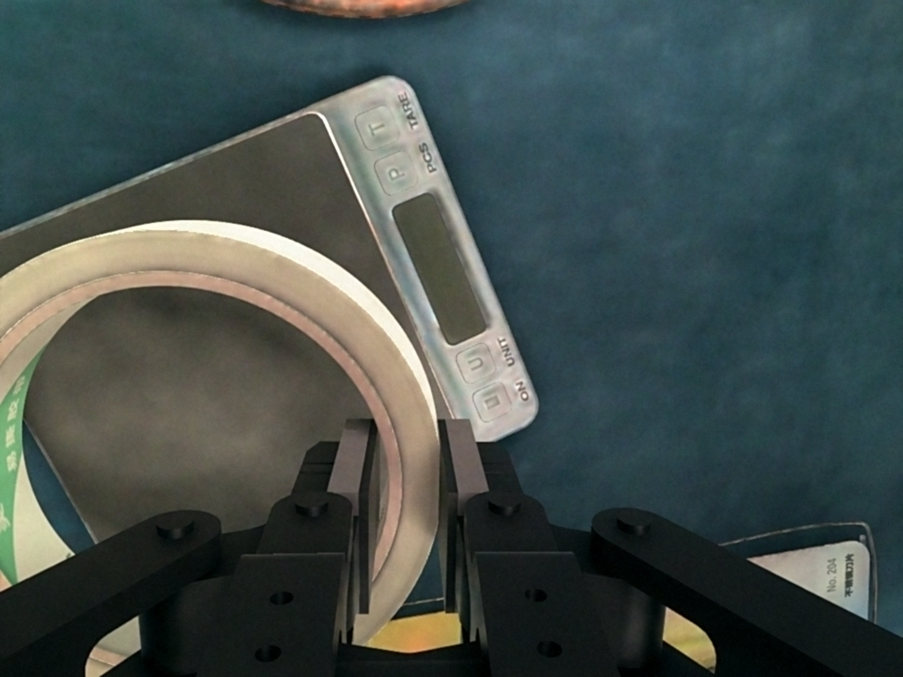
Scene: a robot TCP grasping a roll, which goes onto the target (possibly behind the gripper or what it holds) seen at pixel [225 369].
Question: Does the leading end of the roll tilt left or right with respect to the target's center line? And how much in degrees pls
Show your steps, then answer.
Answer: Leading end at [208, 448]
10 mm back along its center line: [195, 466]
If it were straight, that would be at [201, 463]
The difference has a component of 6.0 px left
At about 5.17 px/mm, that's 6.0 / 5.17 = 1.2 mm
Its tail end leans asin(1.2 / 10) = 7° that way, so its leading end points right
Answer: 7° right

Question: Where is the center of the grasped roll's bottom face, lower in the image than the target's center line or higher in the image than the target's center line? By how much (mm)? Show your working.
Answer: Leading end at [208, 448], target at [225, 369]
Gap along the axis ≈ 32.0 mm
Pushed straight on, it lands at [226, 409]
Its miss has a component of 40.7 px down in the image
Scale that way ≈ 3.81 px/mm
Offset = 40.7 / 3.81 = 10.7 mm
Answer: 10.7 mm lower

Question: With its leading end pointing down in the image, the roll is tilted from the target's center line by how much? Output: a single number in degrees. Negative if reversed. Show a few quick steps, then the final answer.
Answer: Leading end at [208, 448]
10 mm back along its center line: [195, 466]
If it were straight, that would be at [201, 463]
The difference has a component of 3.3 px down in the image
At about 4.75 px/mm, that's 3.3 / 4.75 = 0.7 mm
Its tail end leans asin(0.7 / 10) = 4° that way, so its leading end points up in the image
Answer: -4

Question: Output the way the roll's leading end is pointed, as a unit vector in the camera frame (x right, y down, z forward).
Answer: [-0.06, -0.23, 0.97]

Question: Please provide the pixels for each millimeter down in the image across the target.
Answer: 3.8

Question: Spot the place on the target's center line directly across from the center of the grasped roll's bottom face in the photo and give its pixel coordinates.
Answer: [207, 399]
